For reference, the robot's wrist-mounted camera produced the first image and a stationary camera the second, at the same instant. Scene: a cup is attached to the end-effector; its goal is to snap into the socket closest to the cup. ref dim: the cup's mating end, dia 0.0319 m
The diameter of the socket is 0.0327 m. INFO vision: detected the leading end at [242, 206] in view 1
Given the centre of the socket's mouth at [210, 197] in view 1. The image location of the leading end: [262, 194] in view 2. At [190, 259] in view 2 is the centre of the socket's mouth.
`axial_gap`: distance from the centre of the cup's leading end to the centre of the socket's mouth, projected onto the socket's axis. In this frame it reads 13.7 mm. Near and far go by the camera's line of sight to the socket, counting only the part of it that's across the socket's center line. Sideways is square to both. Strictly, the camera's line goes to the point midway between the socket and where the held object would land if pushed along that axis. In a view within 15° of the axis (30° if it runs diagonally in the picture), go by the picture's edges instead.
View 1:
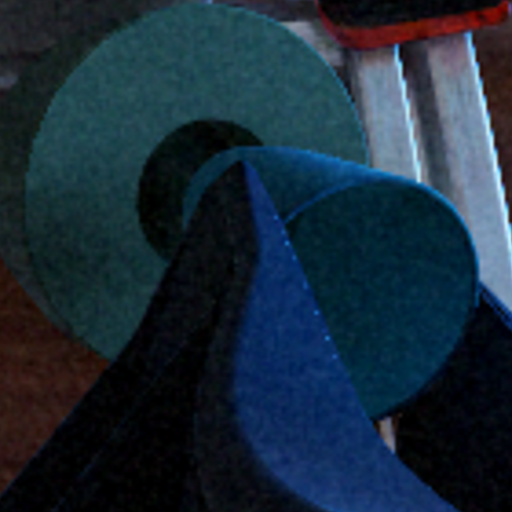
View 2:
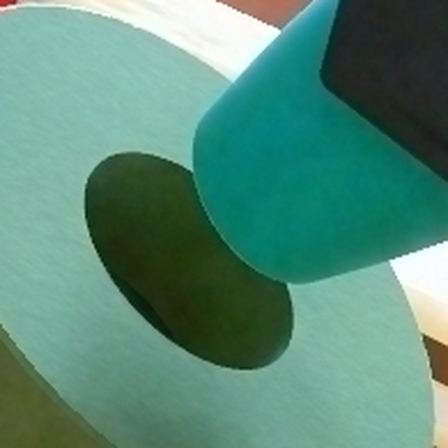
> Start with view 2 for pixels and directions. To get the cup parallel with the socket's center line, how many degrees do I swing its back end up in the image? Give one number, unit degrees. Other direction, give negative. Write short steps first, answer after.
Leading end at [262, 194]
10 mm back along its center line: [319, 159]
If it were straight, that would be at [315, 145]
The difference has a component of 13.4 px down in the image
At about 8.36 px/mm, that's 13.4 / 8.36 = 1.6 mm
Its back end leans asin(1.6 / 10) = 9° that way, so its leading end points up in the image
Final answer: 9
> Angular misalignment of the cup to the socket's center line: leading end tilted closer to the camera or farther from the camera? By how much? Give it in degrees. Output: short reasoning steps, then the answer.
Leading end at [262, 194]
10 mm back along its center line: [319, 159]
If it were straight, that would be at [315, 145]
The difference has a component of 4.6 px closer to the camera
At about 4.19 px/mm, that's 4.6 / 4.19 = 1.1 mm
Its back end leans asin(1.1 / 10) = 6° that way, so its leading end points farther from the camera
Final answer: farther, 6°
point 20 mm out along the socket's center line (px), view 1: [254, 209]
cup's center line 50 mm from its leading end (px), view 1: [352, 299]
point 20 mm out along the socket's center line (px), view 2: [292, 164]
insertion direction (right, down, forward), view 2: [-0.63, 0.58, 0.52]
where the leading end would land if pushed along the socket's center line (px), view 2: [193, 259]
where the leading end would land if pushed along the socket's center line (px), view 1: [213, 198]
